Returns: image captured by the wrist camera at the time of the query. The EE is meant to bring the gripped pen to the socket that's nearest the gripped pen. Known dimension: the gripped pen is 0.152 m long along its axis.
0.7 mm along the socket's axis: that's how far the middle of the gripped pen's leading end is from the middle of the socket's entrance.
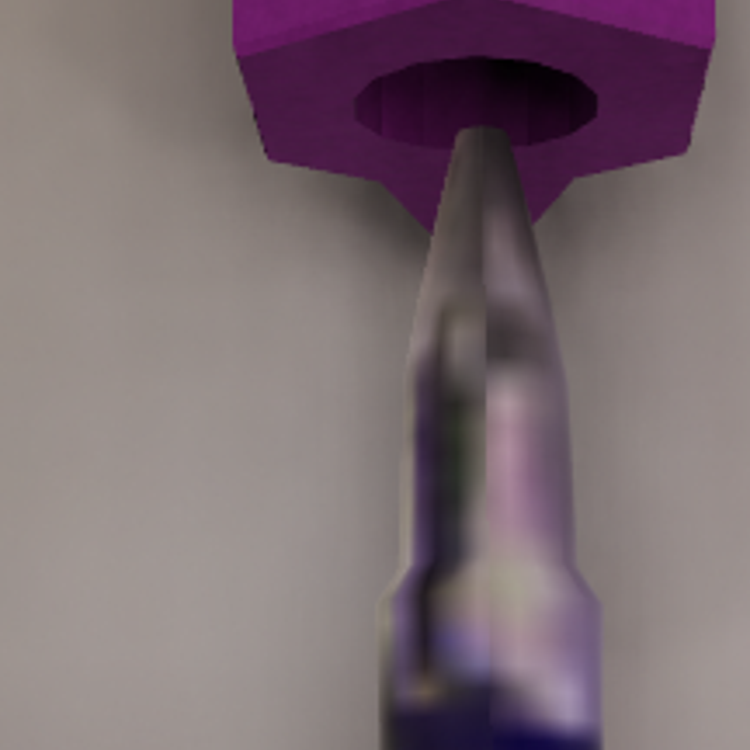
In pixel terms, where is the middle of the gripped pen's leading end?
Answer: (482, 134)
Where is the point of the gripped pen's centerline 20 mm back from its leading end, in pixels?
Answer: (490, 493)
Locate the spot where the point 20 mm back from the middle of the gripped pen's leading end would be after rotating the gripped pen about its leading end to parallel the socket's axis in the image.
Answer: (486, 491)
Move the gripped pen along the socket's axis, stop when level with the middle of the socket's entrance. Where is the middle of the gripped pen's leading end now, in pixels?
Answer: (481, 121)
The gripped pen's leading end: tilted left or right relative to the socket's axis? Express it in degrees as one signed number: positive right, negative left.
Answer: -0.5
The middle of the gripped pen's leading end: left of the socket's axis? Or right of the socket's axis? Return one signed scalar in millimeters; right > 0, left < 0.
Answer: 0.3
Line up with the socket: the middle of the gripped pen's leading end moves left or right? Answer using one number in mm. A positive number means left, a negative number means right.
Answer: 0.3
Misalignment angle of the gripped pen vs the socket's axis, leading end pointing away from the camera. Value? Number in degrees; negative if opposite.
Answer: -1.3
